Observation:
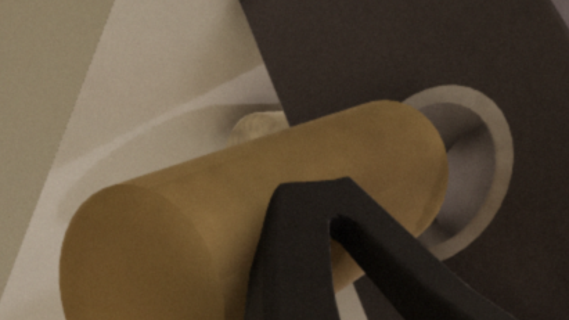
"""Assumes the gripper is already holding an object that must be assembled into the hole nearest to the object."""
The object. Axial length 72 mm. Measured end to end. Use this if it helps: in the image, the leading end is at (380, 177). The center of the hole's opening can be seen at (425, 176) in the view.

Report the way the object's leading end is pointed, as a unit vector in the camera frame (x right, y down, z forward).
[0.48, -0.25, 0.84]
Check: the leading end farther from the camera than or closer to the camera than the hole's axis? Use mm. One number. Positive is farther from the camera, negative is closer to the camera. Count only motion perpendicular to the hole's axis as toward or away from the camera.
+0.5
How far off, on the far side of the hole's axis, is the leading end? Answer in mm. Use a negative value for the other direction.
+0.5
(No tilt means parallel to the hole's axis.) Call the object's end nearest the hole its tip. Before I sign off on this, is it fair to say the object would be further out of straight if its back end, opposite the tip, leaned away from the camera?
No
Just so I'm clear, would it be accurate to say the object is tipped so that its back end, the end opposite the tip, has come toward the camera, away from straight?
Yes
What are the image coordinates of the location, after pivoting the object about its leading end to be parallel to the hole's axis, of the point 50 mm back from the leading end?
(210, 162)
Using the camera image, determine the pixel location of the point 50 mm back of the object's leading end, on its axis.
(231, 252)
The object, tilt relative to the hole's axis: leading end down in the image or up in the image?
up
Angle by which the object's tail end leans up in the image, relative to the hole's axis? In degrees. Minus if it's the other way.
-18
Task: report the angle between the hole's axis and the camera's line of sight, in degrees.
34 degrees
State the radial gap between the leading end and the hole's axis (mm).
1.1 mm
